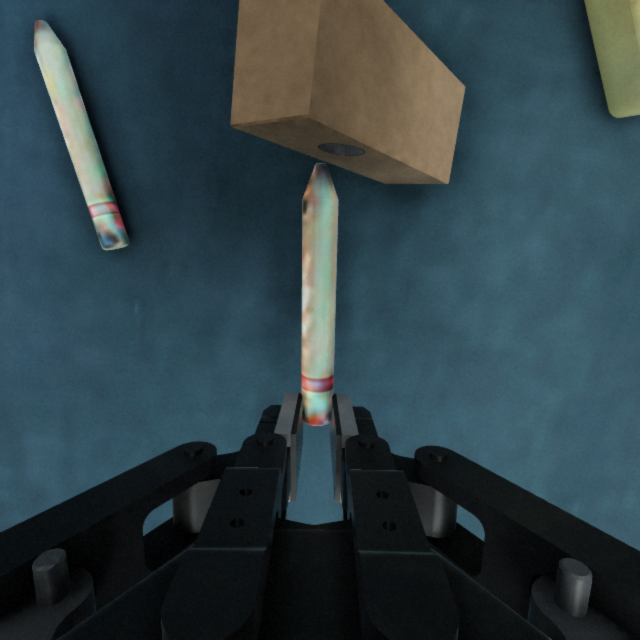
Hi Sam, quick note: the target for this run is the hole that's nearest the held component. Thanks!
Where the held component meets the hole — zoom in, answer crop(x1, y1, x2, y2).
crop(190, 90, 390, 290)
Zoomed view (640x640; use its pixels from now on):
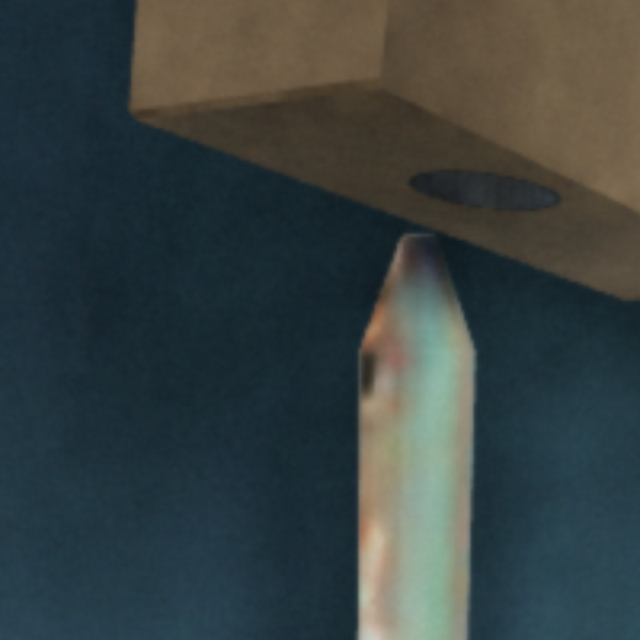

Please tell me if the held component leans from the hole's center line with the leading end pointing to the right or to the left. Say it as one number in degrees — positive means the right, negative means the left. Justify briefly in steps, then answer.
Leading end at (419, 235)
30 mm back along its center line: (414, 533)
If it were straight, that would be at (385, 532)
The difference has a component of 29.0 px to the right
At about 9.4 px/mm, that's 29.0 / 9.4 = 3.1 mm
Its tail end leans asin(3.1 / 30) = 6° that way, so its leading end points to the left
=> -6

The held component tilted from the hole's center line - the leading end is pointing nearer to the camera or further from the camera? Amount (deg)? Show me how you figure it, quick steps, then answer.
If it were straight, the held component would be seen about 80° from end-on
It's seen about 83° from end-on
Its tail end leans 83 - 80 = 3° further from the camera, so its leading end points nearer to the camera
=> 3° nearer

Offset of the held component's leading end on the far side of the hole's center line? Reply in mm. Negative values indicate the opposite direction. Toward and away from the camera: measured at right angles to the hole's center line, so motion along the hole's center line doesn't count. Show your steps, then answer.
Leading end at (419, 235), hole at (484, 191)
Gap along the axis ≈ 3.9 mm
Pushed straight in, it lands at (423, 194)
Its miss has a component of 10.2 px further from the camera
Scale that way ≈ 2.27 px/mm
Offset = 10.2 / 2.27 = 4.5 mm
=> 4.5

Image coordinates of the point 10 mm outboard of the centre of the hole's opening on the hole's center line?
(471, 298)

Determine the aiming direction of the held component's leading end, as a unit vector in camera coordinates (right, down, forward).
[0.02, -0.97, -0.25]
